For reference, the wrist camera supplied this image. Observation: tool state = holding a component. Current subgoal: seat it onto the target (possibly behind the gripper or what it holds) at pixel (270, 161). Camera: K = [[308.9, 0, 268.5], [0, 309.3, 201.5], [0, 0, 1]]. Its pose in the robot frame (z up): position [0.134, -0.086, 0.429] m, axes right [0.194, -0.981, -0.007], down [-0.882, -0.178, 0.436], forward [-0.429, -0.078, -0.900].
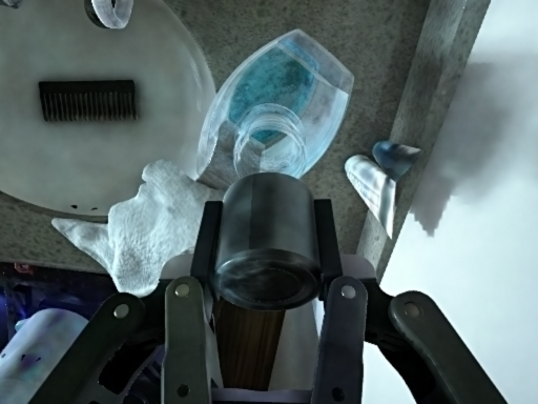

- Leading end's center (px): [269, 206]
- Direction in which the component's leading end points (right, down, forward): [0.01, -0.70, 0.71]
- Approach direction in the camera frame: [0.01, -0.44, 0.90]
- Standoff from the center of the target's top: 14.0 mm
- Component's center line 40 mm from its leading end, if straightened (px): [268, 258]
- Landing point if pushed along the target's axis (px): [269, 194]

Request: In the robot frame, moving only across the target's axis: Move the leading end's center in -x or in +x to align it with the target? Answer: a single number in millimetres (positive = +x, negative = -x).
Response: 16.9

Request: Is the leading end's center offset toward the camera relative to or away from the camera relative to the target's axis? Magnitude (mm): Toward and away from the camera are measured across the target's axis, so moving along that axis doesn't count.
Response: Away, 17.1 mm

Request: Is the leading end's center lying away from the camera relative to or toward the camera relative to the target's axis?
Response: Away

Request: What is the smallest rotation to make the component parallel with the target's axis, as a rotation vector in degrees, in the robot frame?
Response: [-3, 19, 0]

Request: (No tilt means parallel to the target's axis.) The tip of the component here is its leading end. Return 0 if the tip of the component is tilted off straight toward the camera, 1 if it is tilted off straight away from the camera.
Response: 0

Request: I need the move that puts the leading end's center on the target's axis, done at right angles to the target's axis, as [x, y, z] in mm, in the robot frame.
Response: [16.9, 3.1, 0.0]

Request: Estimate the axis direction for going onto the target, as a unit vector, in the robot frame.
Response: [0.00, 0.00, -1.00]
